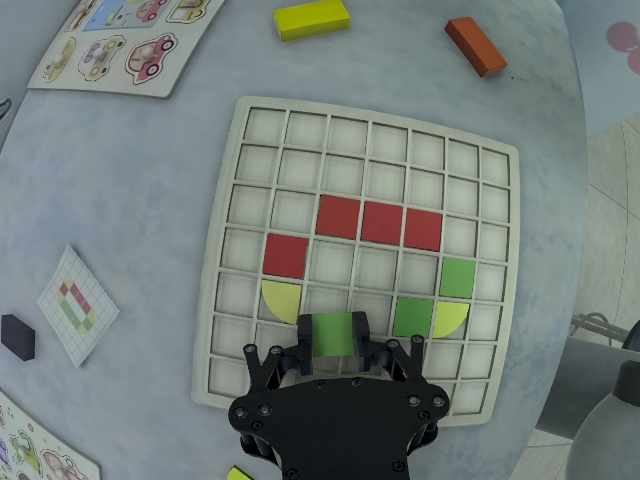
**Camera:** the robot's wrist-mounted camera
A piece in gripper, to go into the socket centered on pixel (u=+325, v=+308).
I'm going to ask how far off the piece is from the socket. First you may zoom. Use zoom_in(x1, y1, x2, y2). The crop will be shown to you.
zoom_in(270, 230, 420, 380)
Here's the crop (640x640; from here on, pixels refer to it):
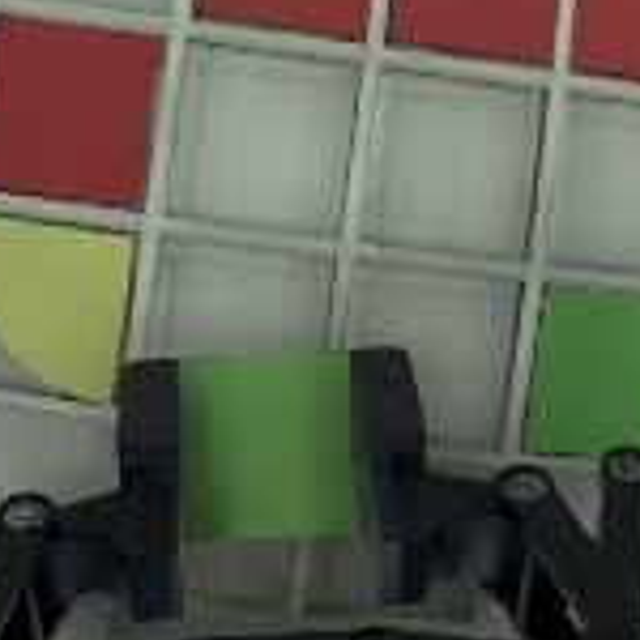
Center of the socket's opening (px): [237, 335]
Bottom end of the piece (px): [266, 444]
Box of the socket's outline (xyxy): [136, 235, 338, 433]
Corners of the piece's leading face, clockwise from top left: [169, 358], [353, 348], [362, 527], [179, 538]
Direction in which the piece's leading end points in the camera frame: [0.01, 0.20, 0.98]
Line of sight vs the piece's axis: 6.5 deg
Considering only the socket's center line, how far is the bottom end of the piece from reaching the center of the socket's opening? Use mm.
Hard to tell from nearly end-on: probably 6 to 27 mm. A look from the side would help.
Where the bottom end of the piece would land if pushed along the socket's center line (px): [260, 426]
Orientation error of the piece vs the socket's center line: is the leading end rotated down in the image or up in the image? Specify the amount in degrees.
Can't tell exactly from this view: somewhere between 17.0 deg up and 24.0 deg down. A closer look or another angle would help.
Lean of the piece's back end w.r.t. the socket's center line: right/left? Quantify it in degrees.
Hard to tell from this view: somewhere between 11.0 deg left and 29.0 deg right. I'd look again from closer, or from another side.
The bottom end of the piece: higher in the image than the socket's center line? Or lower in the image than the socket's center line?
Lower
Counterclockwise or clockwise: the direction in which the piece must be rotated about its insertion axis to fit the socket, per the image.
clockwise
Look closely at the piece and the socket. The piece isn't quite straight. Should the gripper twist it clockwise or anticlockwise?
clockwise
